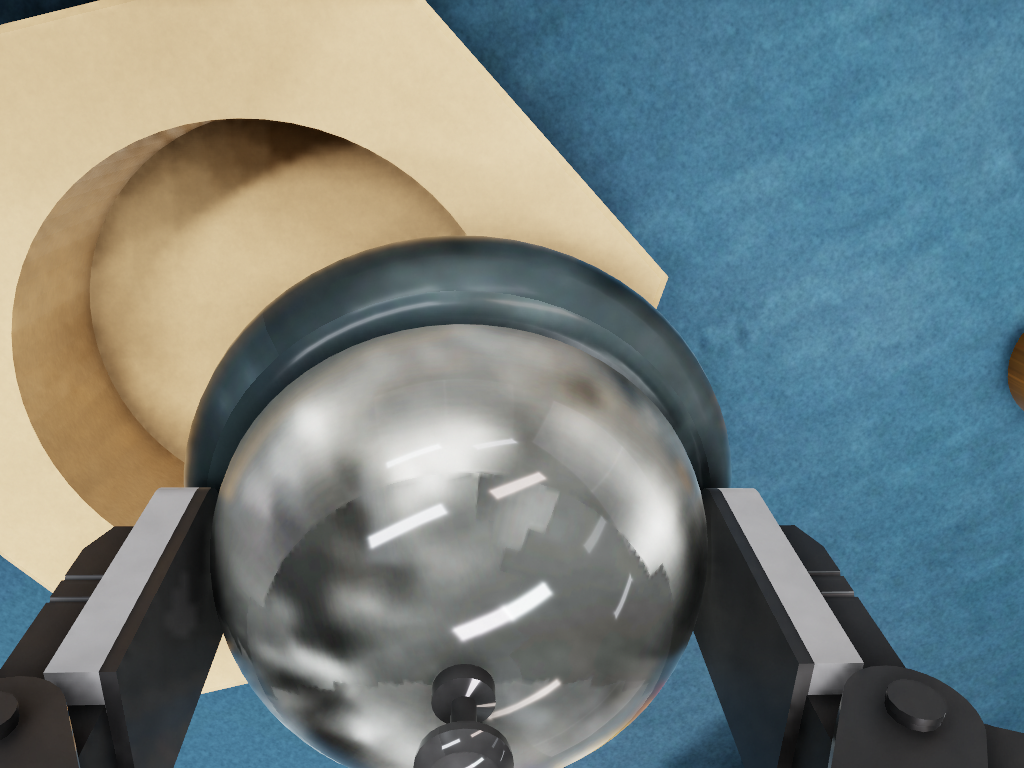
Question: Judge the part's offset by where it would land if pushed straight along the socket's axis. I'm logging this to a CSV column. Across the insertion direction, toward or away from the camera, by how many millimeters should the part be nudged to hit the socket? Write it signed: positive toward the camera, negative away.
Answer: 2.4
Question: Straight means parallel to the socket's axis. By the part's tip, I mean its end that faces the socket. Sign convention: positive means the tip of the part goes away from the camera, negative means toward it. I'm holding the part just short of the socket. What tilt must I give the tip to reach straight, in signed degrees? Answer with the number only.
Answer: 3.8
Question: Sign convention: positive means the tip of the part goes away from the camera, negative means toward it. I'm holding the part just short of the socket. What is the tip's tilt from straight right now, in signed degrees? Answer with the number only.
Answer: -3.8
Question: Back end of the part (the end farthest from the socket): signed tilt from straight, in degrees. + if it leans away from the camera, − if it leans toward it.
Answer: 3.8°
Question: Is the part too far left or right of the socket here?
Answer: right
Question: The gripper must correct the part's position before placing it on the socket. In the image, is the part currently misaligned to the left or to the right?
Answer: To the right
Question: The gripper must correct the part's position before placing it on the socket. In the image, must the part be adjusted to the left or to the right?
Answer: To the left
